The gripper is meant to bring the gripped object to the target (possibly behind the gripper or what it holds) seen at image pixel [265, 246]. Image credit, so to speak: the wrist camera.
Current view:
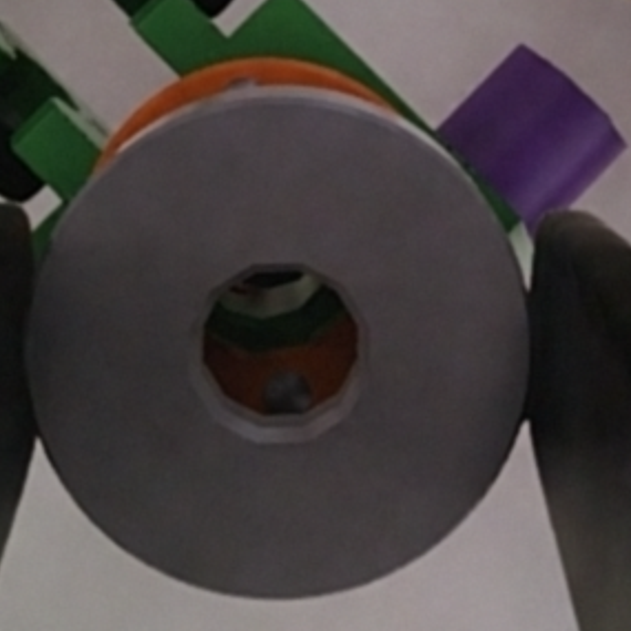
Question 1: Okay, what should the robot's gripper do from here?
Swing the gripped object's back end 8 degrees toward the top of the picture, pivoting on its leading end. Shift the gripped object 2 mm to the left and 7 mm toward the top of the picture. Then push it straight on.
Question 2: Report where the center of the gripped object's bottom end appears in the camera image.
(281, 318)
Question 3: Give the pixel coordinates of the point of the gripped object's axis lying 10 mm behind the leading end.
(279, 351)
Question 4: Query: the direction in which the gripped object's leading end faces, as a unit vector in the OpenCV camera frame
[-0.02, -0.05, 1.00]
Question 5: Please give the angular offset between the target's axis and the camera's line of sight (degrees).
6 degrees
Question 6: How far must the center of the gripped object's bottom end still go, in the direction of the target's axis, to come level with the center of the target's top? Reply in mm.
Hard to tell when looking along the axis: roughly 0 to 12 mm. A side view would settle it.
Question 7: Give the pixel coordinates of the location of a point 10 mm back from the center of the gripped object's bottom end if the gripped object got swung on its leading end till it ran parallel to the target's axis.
(279, 336)
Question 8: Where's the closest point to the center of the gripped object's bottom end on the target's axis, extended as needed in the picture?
(264, 252)
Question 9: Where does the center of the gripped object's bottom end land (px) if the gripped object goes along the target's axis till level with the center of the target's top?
(282, 310)
